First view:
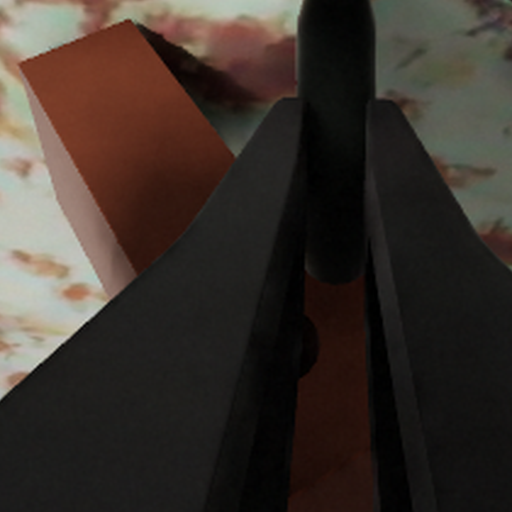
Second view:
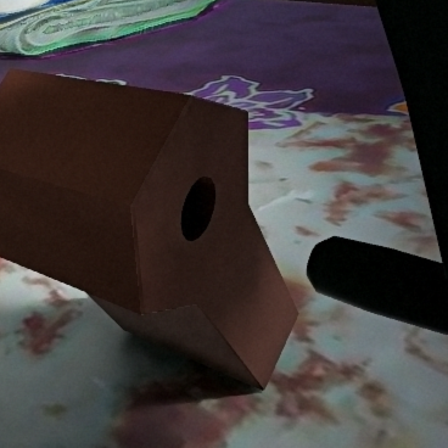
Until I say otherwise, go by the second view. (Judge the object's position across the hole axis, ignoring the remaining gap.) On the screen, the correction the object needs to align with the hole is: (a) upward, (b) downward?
(a) upward
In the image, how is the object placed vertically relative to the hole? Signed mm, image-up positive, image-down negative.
-3 mm
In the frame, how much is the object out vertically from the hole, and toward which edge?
3 mm, toward the bottom edge
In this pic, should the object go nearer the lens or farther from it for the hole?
Farther
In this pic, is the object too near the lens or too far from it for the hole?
Too near
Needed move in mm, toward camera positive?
-8 mm
